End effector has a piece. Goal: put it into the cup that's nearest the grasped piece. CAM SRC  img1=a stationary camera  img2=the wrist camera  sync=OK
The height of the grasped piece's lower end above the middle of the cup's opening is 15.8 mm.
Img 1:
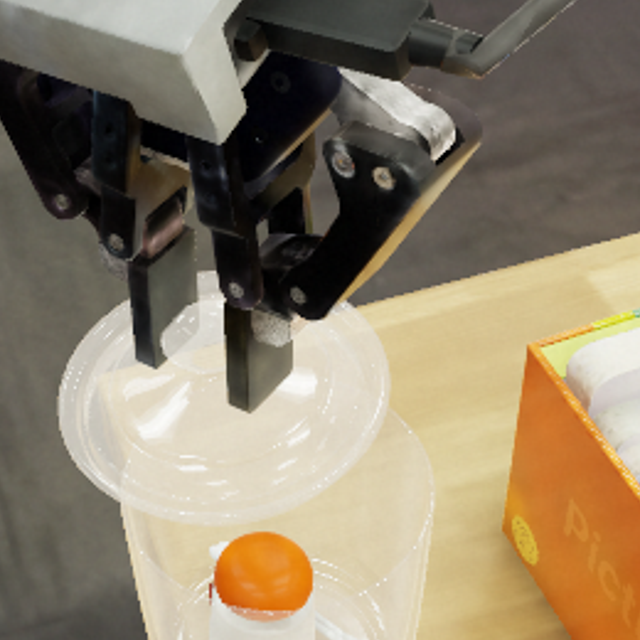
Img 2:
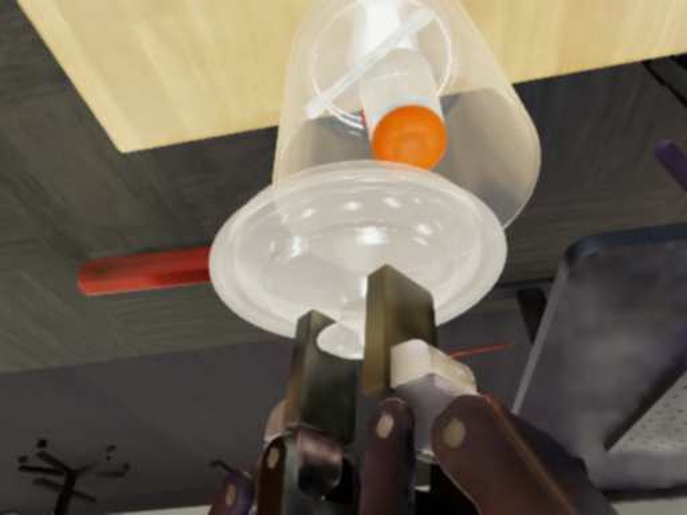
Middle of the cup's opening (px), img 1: [274, 486]
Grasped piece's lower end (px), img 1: [223, 410]
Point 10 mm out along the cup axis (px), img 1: [273, 464]
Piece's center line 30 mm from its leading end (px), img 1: [211, 341]
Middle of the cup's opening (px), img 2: [404, 193]
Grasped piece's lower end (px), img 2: [356, 252]
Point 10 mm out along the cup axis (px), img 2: [408, 214]
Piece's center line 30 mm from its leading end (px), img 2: [362, 332]
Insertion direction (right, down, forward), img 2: [-0.04, -0.77, 0.64]
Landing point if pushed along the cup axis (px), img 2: [353, 218]
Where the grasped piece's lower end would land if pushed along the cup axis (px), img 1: [226, 445]

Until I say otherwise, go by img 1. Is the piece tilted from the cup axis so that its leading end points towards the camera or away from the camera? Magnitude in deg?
Away, 1 deg

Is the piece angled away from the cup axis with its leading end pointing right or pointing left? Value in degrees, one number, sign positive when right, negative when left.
4

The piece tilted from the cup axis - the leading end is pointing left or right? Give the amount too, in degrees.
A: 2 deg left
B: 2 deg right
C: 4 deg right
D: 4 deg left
C

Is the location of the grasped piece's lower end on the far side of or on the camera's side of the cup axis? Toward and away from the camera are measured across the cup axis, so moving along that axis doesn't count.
Far side

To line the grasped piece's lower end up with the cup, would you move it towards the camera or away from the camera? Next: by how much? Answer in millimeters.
Towards, 16 mm

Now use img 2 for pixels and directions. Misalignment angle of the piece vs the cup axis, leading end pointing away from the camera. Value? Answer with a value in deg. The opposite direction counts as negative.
-4
